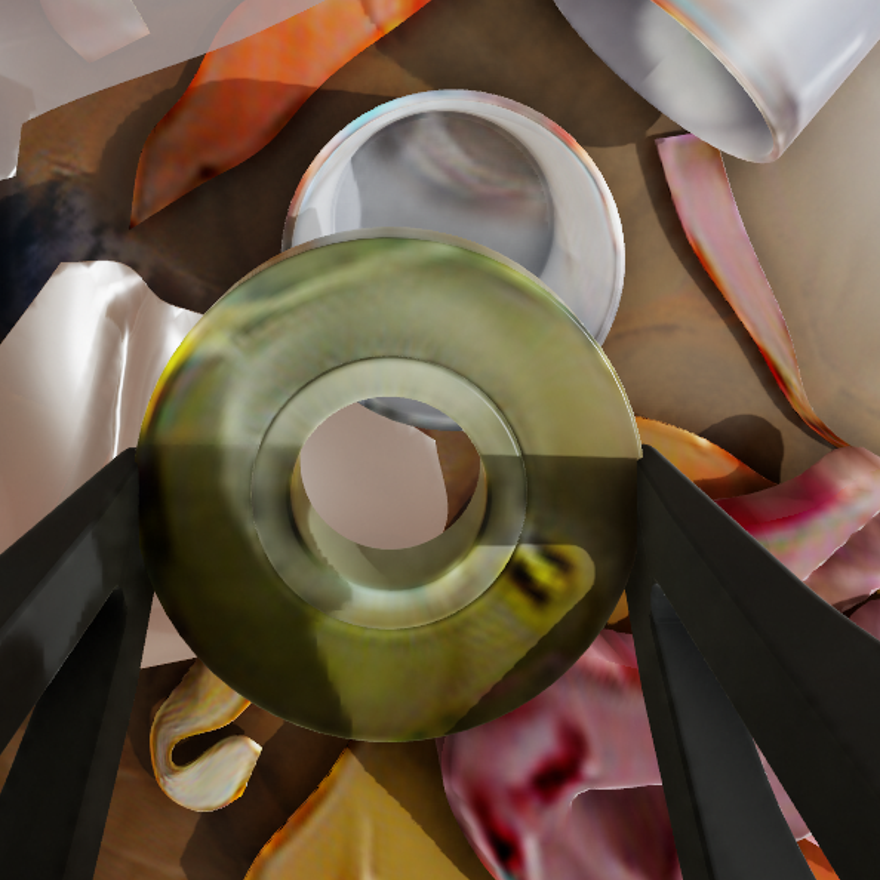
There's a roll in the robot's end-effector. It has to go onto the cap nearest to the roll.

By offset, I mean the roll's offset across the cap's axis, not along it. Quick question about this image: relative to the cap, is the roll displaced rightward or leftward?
It's displaced leftward.

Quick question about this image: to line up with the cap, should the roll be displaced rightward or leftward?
It should be displaced rightward.

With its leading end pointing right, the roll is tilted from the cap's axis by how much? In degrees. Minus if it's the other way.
0

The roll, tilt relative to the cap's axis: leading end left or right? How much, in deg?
0 degrees

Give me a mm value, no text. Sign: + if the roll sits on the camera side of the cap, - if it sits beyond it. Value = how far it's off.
-23.3

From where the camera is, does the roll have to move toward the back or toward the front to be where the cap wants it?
front

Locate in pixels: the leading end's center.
[390, 459]

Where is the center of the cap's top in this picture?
[452, 262]

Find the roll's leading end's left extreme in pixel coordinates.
[155, 470]

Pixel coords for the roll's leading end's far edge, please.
[401, 687]

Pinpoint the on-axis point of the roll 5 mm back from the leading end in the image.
[389, 476]

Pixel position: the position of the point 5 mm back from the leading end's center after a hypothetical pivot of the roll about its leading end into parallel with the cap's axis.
[389, 477]

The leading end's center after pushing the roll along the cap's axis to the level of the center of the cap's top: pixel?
[391, 447]
